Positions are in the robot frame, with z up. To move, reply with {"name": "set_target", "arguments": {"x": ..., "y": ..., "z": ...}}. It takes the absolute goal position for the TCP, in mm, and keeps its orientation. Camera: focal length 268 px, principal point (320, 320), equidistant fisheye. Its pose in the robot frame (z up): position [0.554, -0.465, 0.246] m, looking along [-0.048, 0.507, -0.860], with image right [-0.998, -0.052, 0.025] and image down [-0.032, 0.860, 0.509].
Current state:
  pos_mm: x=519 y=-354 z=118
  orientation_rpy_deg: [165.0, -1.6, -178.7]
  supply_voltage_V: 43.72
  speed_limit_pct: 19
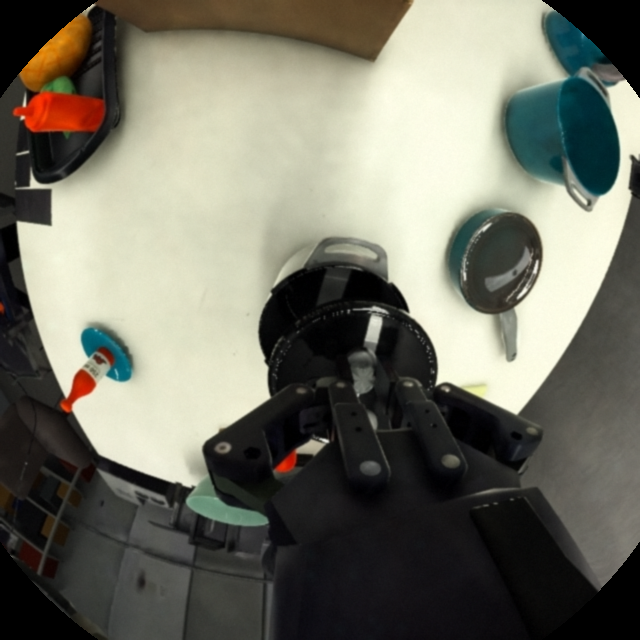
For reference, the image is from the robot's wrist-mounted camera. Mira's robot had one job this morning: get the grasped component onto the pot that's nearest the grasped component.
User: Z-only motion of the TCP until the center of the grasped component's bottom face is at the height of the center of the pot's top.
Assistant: {"name": "set_target", "arguments": {"x": 519, "y": -354, "z": 98}}
